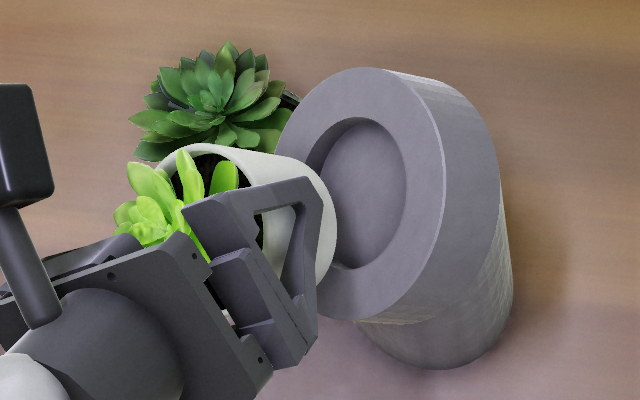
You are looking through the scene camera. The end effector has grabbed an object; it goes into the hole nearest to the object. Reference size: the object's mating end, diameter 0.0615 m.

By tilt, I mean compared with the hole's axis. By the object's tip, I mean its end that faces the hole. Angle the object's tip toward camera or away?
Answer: toward
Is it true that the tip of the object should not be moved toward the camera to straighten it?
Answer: No
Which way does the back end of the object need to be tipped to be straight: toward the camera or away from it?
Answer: The back end needs to be tipped away from the camera.
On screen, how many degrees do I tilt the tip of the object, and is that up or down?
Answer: 6°, down
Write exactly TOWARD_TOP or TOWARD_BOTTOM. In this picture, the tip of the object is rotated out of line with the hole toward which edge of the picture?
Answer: TOWARD_TOP
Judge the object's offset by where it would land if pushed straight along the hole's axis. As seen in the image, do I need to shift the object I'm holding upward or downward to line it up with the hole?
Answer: upward
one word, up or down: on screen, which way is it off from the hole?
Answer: down
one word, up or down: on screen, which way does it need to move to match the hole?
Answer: up
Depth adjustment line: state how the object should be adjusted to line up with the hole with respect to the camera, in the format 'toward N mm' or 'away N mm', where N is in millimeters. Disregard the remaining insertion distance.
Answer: toward 29.3 mm
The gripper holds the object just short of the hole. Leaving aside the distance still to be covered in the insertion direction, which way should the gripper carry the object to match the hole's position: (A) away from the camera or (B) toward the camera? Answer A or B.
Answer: B
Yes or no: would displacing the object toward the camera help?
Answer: Yes
